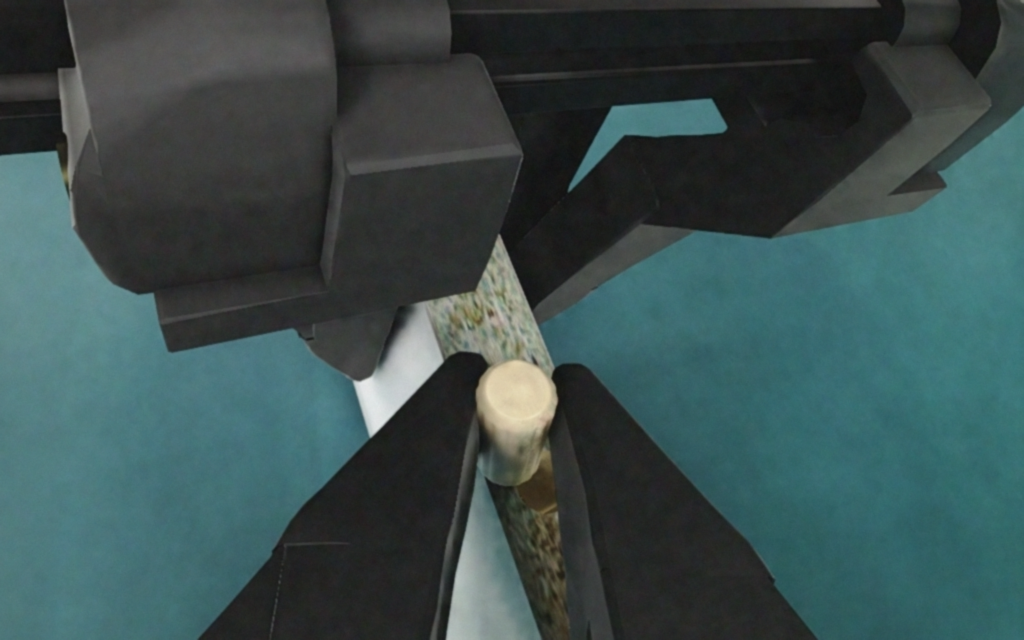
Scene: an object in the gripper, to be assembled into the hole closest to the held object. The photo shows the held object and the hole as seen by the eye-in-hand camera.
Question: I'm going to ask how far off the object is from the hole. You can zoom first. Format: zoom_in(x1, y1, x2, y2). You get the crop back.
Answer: zoom_in(410, 280, 710, 580)
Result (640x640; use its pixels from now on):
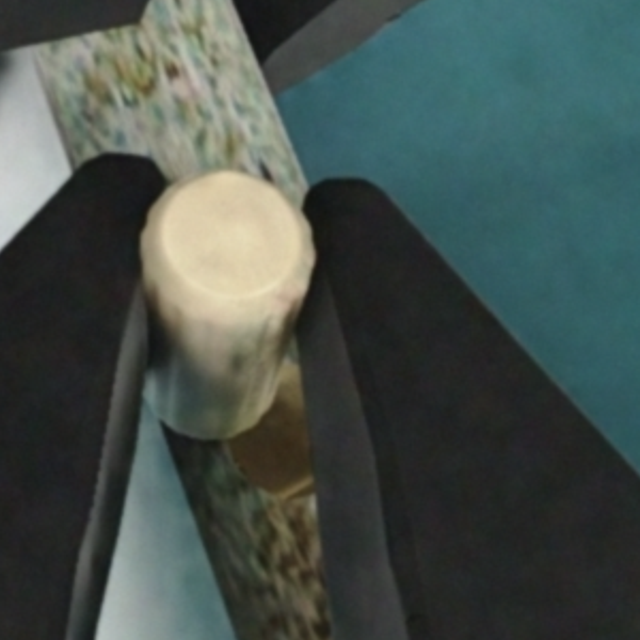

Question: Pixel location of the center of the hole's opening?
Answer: (289, 430)

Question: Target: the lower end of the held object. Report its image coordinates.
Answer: (206, 382)

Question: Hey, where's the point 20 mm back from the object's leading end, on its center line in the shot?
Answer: (224, 266)

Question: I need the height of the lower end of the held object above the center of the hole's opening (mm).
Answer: 4 mm

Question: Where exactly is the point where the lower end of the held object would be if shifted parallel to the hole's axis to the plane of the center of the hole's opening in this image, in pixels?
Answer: (187, 400)

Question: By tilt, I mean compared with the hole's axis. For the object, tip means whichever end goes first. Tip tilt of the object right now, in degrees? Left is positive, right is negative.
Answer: -15°

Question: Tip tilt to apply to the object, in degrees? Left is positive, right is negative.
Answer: +15°

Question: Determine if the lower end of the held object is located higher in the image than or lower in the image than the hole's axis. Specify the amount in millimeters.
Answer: Higher, 1 mm

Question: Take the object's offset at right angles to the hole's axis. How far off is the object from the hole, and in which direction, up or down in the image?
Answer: 1 mm up

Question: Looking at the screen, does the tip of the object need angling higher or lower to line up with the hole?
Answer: Lower

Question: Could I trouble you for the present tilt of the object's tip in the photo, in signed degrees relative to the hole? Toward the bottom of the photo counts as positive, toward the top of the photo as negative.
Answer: -2°

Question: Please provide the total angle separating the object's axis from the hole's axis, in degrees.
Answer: 15°
